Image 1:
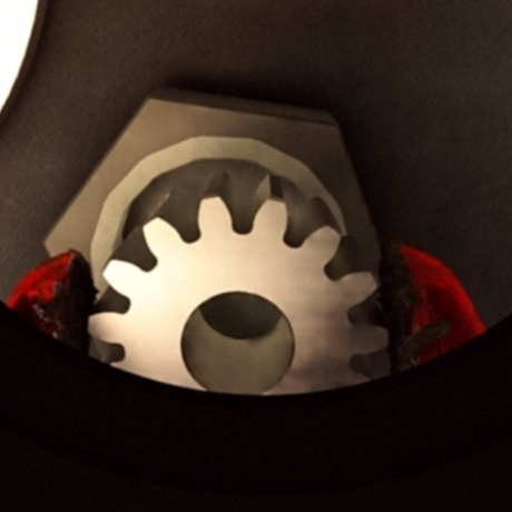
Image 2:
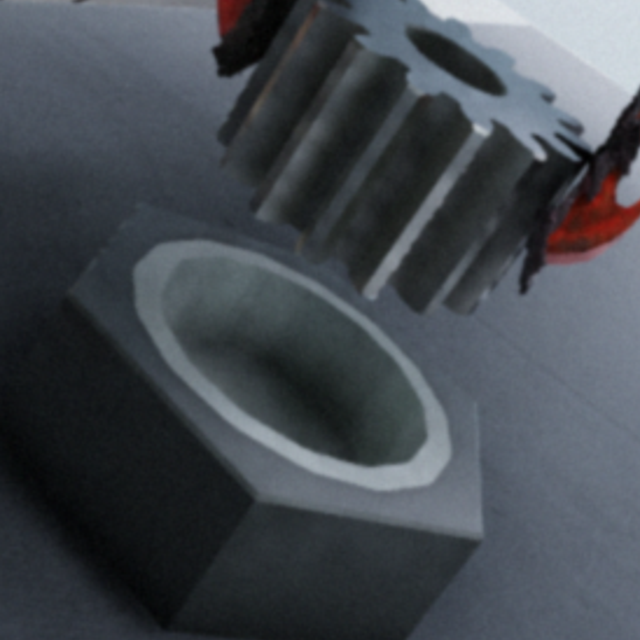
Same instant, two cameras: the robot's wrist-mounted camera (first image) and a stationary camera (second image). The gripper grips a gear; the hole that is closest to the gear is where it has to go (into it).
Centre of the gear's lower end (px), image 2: [354, 211]
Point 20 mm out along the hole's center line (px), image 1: [218, 301]
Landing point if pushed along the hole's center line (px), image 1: [241, 258]
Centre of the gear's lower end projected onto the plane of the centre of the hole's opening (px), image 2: [270, 338]
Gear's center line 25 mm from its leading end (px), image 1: [237, 345]
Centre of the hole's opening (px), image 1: [221, 267]
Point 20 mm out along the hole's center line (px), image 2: [372, 242]
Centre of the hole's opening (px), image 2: [297, 353]
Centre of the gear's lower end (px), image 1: [241, 296]
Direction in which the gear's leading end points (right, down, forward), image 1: [0.01, -0.27, 0.96]
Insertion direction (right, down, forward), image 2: [-0.52, 0.81, 0.28]
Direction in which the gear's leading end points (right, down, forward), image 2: [-0.51, 0.79, 0.34]
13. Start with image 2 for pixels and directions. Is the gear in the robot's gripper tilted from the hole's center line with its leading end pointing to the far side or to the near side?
Far side
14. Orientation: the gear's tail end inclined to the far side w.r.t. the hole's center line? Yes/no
No
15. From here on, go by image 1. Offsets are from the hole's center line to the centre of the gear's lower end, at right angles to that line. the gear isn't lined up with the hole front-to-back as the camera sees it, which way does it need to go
back, away from the camera
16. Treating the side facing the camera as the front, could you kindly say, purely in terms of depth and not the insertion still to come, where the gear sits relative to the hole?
In front of it
